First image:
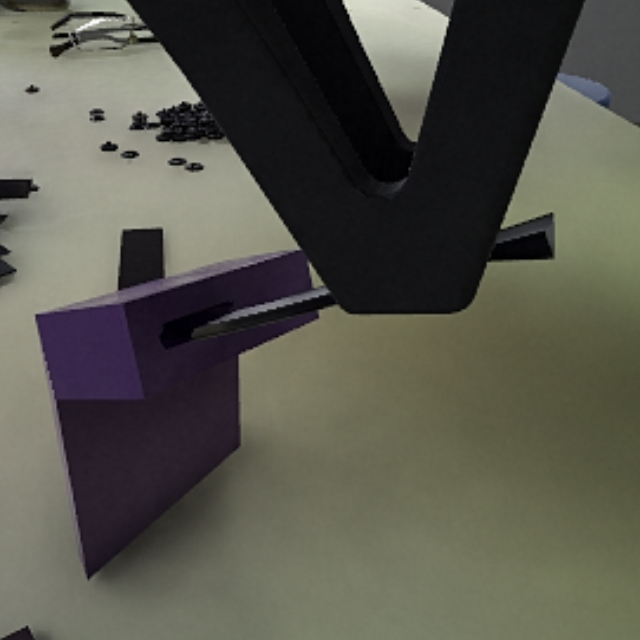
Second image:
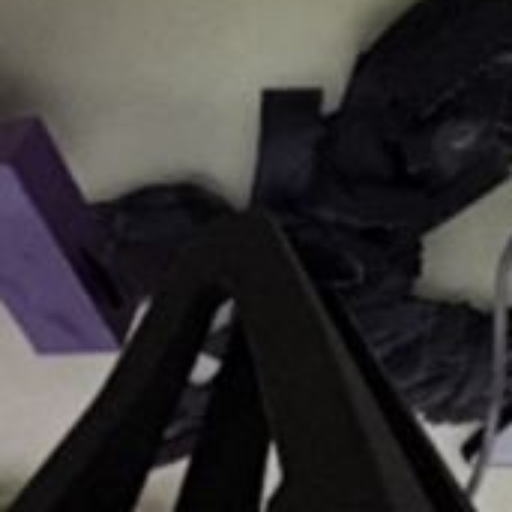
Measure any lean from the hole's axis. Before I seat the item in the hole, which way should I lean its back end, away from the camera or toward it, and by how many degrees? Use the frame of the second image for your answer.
Away from the camera, by 10 degrees.
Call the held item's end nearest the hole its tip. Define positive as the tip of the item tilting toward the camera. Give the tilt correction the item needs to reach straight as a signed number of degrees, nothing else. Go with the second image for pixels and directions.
10
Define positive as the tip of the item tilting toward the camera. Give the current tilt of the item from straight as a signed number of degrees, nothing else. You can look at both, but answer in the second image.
-10
